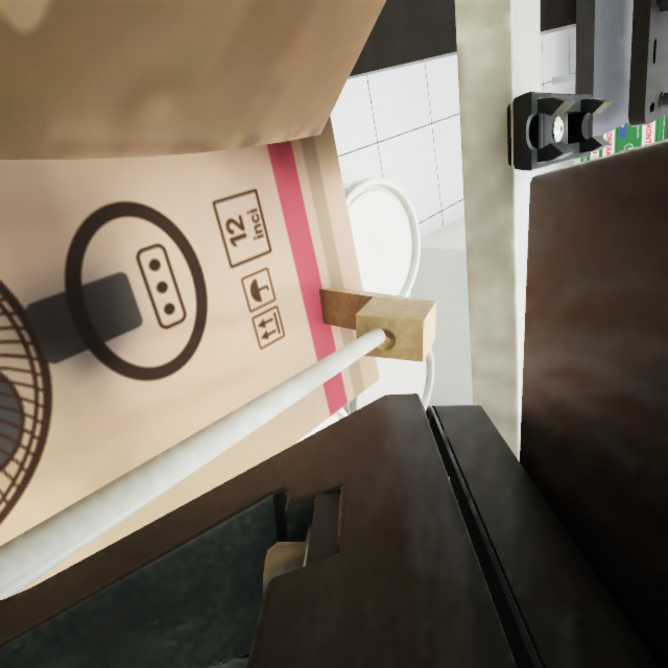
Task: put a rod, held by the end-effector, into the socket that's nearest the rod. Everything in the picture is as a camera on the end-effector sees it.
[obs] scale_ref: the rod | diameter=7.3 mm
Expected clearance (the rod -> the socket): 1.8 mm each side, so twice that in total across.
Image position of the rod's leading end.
(377, 336)
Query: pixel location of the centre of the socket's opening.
(384, 339)
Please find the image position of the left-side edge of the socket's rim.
(372, 338)
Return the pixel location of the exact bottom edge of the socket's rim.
(383, 350)
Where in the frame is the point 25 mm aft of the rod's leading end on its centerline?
(358, 348)
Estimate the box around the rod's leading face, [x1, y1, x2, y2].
[370, 328, 385, 344]
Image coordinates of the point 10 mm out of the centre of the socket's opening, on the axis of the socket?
(378, 347)
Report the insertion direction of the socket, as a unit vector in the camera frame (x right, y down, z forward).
[0.35, -0.35, 0.87]
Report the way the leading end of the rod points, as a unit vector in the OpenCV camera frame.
[0.39, -0.19, 0.90]
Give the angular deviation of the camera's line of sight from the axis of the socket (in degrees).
26.4 deg
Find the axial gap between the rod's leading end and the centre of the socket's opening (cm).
0.3 cm
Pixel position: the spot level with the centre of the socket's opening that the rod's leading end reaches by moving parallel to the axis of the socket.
(379, 334)
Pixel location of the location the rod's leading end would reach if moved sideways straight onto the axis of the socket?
(382, 341)
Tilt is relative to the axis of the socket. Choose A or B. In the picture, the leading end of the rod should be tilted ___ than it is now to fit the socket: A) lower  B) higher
B
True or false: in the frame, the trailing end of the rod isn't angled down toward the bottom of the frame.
True
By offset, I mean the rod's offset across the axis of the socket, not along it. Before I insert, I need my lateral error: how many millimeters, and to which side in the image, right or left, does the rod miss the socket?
2 mm, left
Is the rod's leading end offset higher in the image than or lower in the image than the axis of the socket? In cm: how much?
Higher, 0.2 cm
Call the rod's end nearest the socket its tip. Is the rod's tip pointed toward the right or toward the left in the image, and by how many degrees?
Toward the right, 2.6°
